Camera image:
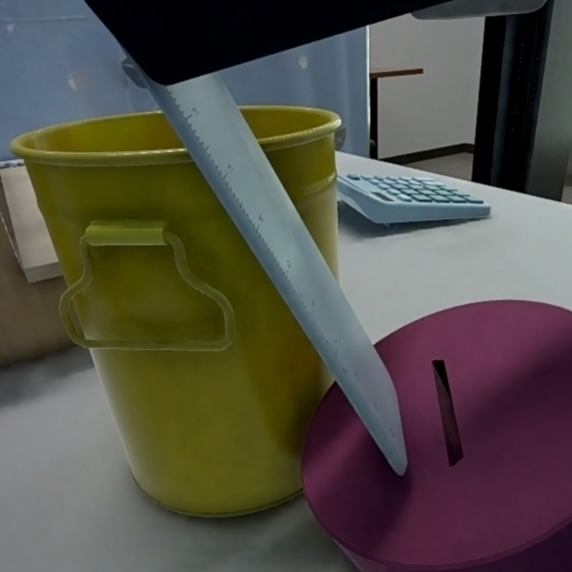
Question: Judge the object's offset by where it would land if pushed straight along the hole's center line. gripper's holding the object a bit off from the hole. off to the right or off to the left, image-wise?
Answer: to the left
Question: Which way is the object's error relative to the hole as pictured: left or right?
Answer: Left
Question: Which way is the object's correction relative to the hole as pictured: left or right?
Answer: Right
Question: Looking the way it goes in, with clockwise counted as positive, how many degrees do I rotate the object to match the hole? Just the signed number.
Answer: +4
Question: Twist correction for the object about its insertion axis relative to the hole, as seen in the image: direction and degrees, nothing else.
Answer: clockwise 4°
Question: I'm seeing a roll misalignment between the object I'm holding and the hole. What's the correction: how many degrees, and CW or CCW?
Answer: 4° CW
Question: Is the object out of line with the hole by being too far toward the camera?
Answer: Yes
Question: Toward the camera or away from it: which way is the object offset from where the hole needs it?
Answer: Toward
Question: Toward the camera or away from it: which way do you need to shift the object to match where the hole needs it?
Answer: Away
